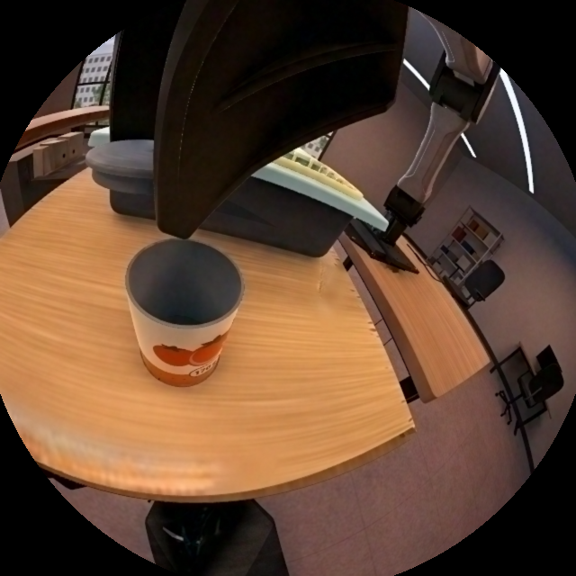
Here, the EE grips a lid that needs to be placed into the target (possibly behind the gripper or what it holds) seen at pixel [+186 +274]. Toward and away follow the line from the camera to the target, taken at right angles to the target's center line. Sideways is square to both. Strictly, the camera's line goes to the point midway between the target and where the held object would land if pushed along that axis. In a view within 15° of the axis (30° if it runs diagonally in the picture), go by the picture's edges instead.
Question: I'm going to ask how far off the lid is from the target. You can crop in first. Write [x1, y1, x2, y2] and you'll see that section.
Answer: [0, 60, 310, 370]
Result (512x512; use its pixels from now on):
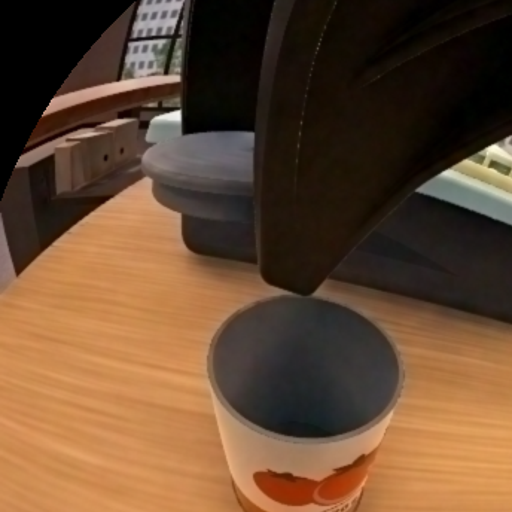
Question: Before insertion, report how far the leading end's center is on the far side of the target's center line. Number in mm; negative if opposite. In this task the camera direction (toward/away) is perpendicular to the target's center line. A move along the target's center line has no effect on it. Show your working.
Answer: Leading end at (250, 184), target at (307, 354)
Gap along the axis ≈ 29.2 mm
Pushed straight in, it lands at (240, 300)
Its miss has a component of 51.7 px further from the camera
Scale that way ≈ 2.86 px/mm
Offset = 51.7 / 2.86 = 18.1 mm
Answer: 18.1
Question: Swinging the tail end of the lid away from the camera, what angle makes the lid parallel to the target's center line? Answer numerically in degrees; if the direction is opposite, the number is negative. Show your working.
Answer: If it were straight, the lid would be seen about 71° from end-on
It's seen about 73° from end-on
Its tail end leans 73 - 71 = 2° further from the camera, so its leading end points nearer to the camera
Answer: -2
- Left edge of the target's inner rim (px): (212, 352)
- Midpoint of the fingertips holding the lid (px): (235, 234)
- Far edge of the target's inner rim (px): (304, 296)
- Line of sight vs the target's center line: 46°
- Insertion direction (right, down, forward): [-0.42, 0.67, 0.61]
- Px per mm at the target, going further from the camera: 3.3
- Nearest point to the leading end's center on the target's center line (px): (331, 229)
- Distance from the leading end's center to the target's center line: 24.7 mm
